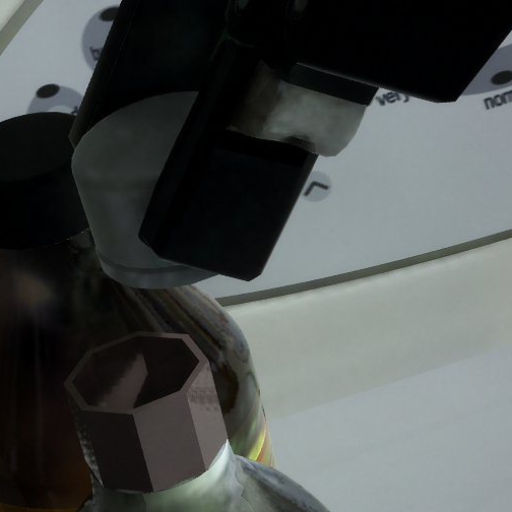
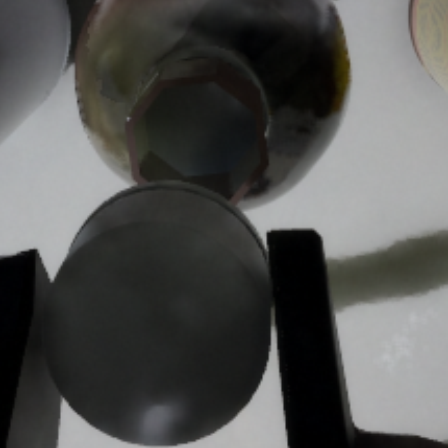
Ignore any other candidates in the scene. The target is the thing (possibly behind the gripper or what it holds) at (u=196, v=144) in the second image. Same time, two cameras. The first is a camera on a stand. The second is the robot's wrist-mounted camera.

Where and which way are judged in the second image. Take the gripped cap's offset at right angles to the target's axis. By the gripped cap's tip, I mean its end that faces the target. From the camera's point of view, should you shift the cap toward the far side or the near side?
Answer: The near side
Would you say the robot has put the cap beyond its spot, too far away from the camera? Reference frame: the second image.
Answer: Yes
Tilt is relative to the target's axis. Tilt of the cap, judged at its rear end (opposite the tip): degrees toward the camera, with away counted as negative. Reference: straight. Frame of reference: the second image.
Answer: 4°
